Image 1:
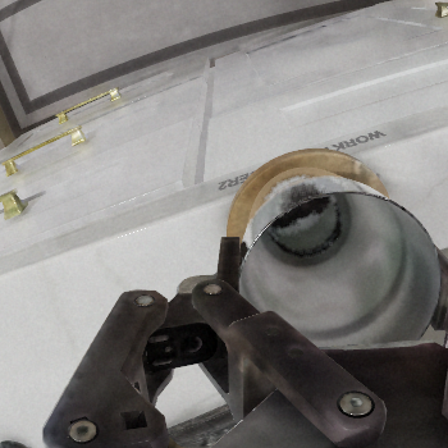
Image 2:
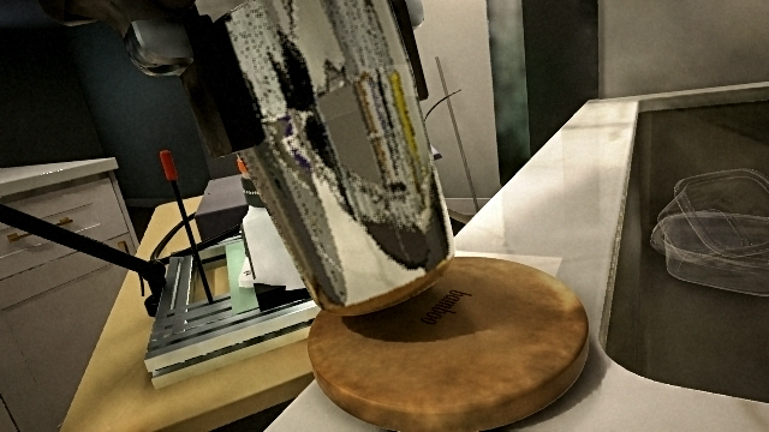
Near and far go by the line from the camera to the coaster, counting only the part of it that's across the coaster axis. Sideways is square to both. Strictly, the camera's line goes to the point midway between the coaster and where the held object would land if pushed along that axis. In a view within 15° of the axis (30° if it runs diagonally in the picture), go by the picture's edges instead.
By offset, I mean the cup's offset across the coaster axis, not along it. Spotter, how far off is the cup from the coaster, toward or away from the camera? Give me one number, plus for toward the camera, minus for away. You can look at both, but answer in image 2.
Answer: -6.5 mm

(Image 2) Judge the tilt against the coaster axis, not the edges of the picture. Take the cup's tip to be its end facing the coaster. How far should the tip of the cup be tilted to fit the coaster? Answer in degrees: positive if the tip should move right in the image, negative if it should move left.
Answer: -12°

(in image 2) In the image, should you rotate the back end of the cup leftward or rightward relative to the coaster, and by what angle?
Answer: Rightward, 12°

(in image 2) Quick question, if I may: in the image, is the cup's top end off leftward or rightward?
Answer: It is off 12° leftward.

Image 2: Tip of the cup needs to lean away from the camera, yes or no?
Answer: Yes

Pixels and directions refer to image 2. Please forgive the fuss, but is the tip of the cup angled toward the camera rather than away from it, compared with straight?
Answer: Yes

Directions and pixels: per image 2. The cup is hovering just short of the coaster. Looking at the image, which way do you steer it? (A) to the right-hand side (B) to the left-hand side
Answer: A

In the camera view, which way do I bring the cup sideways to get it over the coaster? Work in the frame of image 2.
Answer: To the right

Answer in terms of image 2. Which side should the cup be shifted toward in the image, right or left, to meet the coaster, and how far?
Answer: Right, 16.7 mm
